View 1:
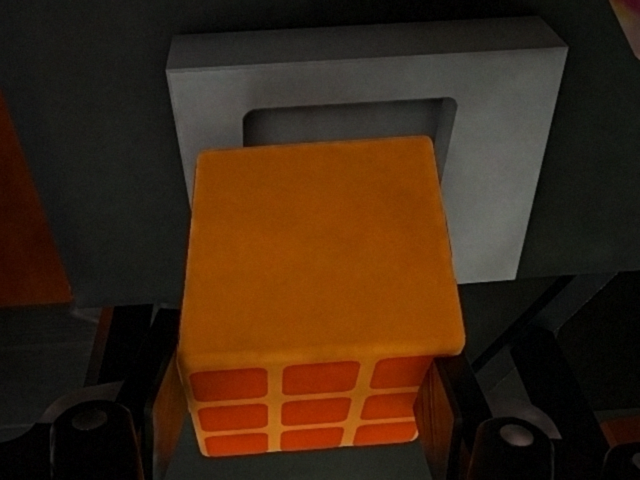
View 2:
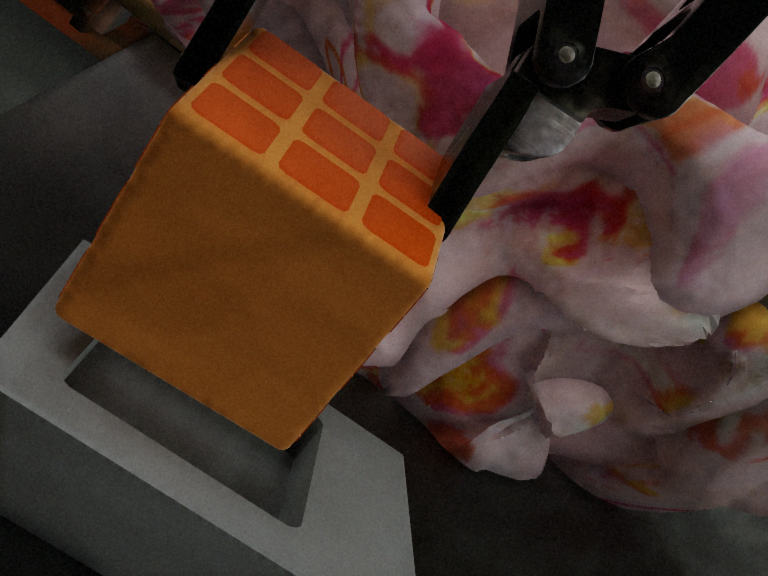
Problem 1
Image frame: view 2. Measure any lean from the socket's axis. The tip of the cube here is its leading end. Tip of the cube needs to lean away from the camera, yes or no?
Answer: No

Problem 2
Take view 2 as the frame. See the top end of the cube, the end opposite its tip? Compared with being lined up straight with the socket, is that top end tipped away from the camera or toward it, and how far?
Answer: Toward the camera, 15 degrees.

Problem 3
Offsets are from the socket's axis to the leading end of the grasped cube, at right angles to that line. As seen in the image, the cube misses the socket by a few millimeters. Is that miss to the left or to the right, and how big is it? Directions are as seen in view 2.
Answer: To the left, 11 mm

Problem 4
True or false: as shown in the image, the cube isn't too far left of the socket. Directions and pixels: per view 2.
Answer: False

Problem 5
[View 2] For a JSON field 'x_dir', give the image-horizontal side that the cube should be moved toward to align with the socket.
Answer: right

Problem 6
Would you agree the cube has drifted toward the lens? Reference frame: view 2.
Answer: No

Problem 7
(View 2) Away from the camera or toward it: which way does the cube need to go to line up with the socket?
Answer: toward
